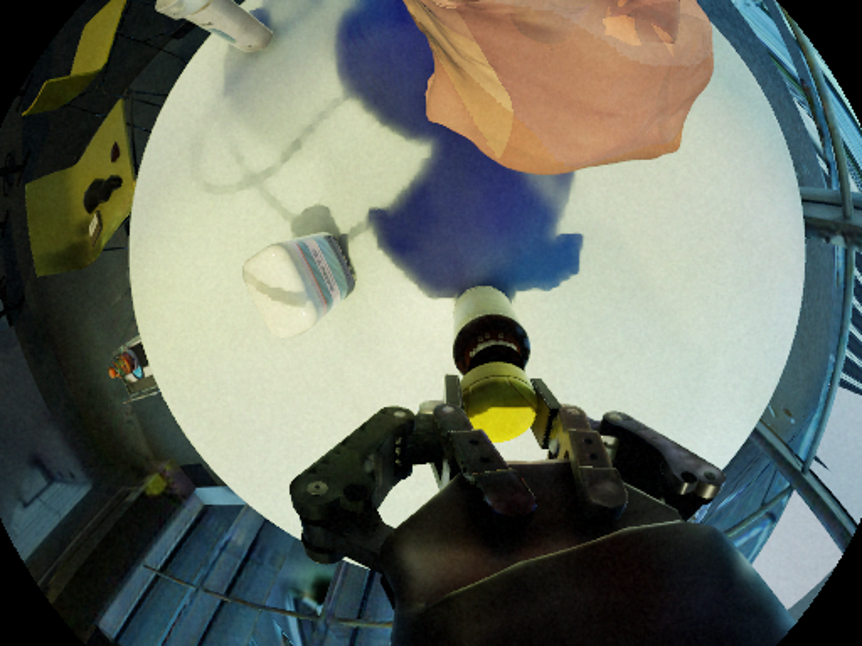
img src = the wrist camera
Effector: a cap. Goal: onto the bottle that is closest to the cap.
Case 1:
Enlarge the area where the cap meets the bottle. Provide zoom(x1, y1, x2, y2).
zoom(420, 300, 590, 470)
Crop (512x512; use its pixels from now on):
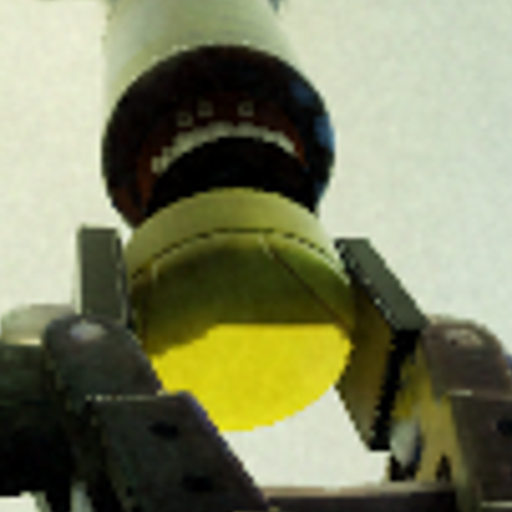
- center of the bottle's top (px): (232,216)
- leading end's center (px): (225,285)
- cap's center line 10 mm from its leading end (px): (232,323)
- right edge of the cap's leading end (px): (338,260)
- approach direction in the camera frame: [0.07, -0.33, 0.94]
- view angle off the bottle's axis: 29°
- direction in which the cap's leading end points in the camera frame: [0.05, -0.44, 0.90]
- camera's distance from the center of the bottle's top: 18.2 cm
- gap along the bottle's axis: 16.7 mm
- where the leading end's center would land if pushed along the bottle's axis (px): (216,238)
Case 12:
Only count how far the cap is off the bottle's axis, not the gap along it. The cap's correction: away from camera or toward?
Toward the camera.
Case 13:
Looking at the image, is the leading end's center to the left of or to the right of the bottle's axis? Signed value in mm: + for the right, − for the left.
-3.7
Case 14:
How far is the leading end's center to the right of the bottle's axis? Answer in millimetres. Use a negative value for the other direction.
-3.7
